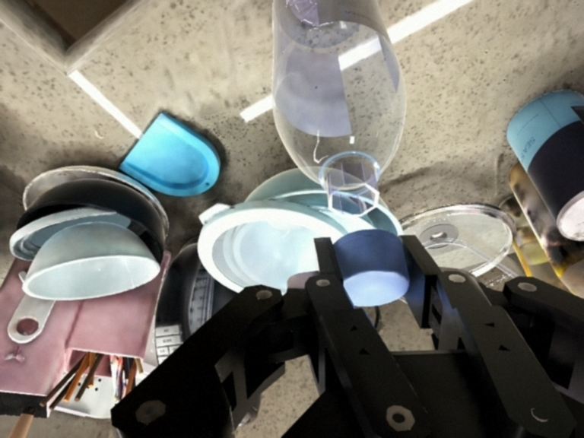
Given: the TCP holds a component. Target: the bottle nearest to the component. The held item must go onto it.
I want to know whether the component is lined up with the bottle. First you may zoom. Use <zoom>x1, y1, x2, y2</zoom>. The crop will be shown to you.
<zoom>280, 130, 460, 310</zoom>
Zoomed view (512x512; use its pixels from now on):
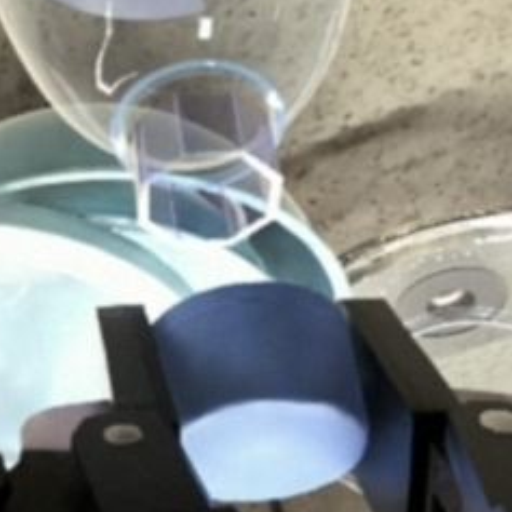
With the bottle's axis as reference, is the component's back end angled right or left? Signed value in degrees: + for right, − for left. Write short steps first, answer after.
Leading end at (243, 342)
10 mm back along its center line: (252, 401)
If it were straight, that would be at (253, 400)
The difference has a component of 0.3 px left
At about 7.18 px/mm, that's 0.3 / 7.18 = 0.0 mm
Its back end leans asin(0.0 / 10) = 0° that way
Answer: 0
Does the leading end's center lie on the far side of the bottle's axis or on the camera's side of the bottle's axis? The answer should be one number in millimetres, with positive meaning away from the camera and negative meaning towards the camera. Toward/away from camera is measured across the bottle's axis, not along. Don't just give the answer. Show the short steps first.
Leading end at (243, 342), bottle at (208, 201)
Gap along the axis ≈ 30.4 mm
Pushed straight on, it lands at (218, 192)
Its miss has a component of 6.6 px towards the camera
Scale that way ≈ 4.09 px/mm
Offset = 6.6 / 4.09 = 1.6 mm
Answer: -1.6
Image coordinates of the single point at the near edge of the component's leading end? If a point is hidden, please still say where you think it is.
(234, 281)
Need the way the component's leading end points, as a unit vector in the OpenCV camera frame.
[-0.02, -0.77, 0.63]
